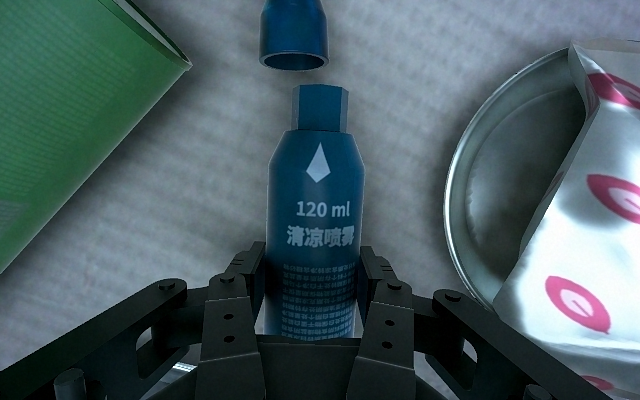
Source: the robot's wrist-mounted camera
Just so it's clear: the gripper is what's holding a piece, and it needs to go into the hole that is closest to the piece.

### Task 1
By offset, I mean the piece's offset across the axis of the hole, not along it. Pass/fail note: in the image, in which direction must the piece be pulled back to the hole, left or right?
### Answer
Left

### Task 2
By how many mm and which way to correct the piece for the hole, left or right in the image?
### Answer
10.9 mm left

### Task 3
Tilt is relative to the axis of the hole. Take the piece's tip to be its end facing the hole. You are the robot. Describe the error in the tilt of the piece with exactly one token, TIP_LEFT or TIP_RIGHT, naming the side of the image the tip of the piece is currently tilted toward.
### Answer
TIP_RIGHT

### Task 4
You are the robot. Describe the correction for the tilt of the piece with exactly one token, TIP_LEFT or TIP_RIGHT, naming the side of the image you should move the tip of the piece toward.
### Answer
TIP_LEFT
